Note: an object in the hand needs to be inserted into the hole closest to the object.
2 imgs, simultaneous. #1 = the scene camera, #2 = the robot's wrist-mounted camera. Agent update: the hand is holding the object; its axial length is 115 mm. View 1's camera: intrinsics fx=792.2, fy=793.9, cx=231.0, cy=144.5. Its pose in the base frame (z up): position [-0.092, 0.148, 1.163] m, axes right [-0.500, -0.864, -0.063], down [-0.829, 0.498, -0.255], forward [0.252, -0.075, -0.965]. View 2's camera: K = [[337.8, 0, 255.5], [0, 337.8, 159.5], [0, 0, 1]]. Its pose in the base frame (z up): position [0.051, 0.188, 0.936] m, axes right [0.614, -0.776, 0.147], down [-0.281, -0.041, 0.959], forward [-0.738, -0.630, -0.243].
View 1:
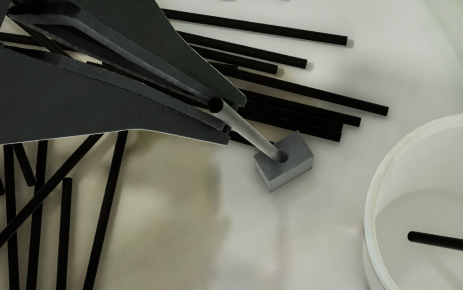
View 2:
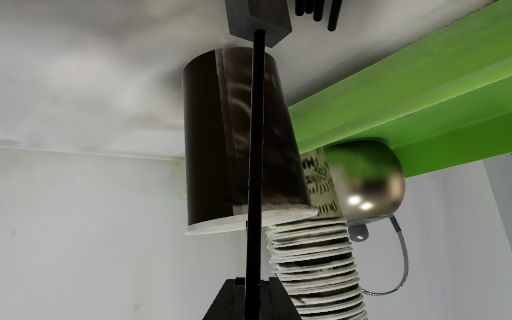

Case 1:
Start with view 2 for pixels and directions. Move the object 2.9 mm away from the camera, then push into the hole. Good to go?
No. Tilt the object's back end 9.3 degrees right and 4.8 degrees away from the camera, pivoting on its leading end. Then make that move, and push it straight in.
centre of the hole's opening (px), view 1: x=282, y=156
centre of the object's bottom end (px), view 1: x=275, y=154
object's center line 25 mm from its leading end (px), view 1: x=266, y=146
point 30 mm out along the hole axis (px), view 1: x=282, y=136
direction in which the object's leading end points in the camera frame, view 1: [0.18, 0.12, 0.98]
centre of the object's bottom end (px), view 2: x=259, y=34
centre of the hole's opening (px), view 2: x=259, y=33
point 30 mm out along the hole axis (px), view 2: x=272, y=107
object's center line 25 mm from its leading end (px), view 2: x=257, y=95
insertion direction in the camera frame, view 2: [-0.15, -0.96, 0.24]
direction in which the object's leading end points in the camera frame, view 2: [0.02, -0.95, 0.31]
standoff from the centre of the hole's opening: 2.3 mm
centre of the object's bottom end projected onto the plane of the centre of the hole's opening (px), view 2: x=258, y=28
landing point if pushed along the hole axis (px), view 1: x=275, y=155
